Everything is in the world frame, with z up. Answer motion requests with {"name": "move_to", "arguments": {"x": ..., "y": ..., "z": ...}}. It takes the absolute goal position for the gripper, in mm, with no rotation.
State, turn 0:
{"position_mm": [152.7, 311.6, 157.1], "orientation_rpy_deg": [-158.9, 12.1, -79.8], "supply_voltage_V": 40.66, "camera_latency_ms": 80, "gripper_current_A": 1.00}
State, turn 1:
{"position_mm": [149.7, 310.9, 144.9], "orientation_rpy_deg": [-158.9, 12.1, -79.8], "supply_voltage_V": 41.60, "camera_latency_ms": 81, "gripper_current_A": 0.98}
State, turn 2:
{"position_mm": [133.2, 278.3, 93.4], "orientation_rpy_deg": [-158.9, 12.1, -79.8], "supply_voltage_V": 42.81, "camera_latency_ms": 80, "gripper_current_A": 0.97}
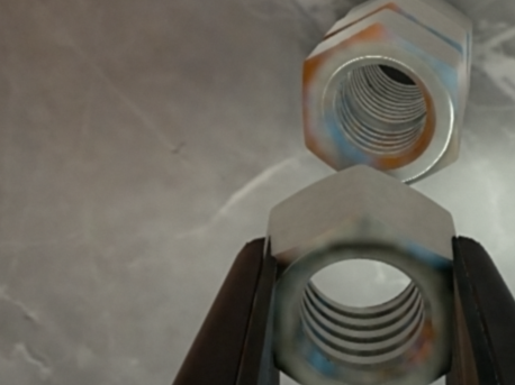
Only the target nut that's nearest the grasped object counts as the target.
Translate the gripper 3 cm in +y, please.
{"name": "move_to", "arguments": {"x": 133.2, "y": 308.3, "z": 93.4}}
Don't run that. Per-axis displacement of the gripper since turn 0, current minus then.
[-19.5, -33.3, -63.7]
